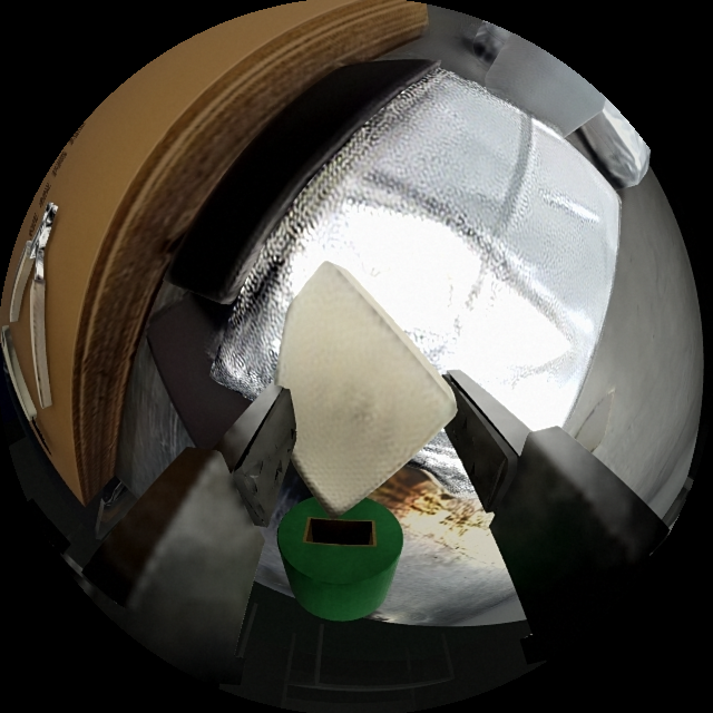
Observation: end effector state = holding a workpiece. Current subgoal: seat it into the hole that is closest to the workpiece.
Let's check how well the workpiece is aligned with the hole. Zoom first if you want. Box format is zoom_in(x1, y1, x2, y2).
zoom_in(180, 210, 590, 620)
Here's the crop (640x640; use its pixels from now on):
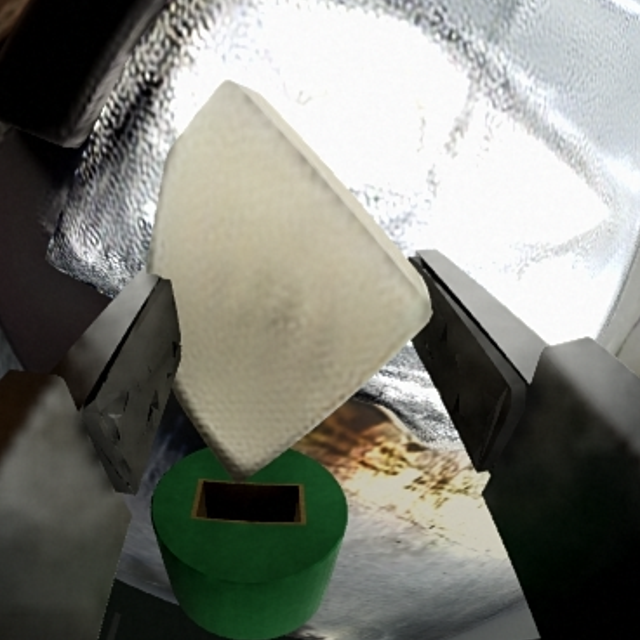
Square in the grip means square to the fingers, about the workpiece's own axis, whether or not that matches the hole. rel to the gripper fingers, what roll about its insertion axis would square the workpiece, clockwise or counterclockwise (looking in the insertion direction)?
counterclockwise
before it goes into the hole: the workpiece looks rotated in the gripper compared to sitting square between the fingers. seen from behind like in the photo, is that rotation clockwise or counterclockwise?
clockwise
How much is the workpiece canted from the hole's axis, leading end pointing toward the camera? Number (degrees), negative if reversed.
0
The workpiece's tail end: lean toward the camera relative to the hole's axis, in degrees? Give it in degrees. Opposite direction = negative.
0
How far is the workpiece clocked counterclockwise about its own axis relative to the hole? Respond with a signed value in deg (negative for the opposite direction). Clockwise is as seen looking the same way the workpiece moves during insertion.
-19
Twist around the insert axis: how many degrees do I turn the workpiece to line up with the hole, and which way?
19°, counterclockwise
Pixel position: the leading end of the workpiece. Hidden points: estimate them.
(247, 467)
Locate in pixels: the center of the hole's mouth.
(249, 502)
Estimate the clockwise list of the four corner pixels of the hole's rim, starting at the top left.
(203, 480), (298, 485), (301, 522), (195, 517)
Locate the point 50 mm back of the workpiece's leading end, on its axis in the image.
(249, 249)
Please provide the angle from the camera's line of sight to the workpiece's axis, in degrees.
44°
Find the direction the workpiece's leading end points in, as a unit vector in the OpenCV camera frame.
[-0.04, 0.98, 0.18]
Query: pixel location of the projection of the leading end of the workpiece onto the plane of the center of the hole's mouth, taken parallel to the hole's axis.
(247, 502)
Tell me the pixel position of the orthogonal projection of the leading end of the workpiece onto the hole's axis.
(249, 466)
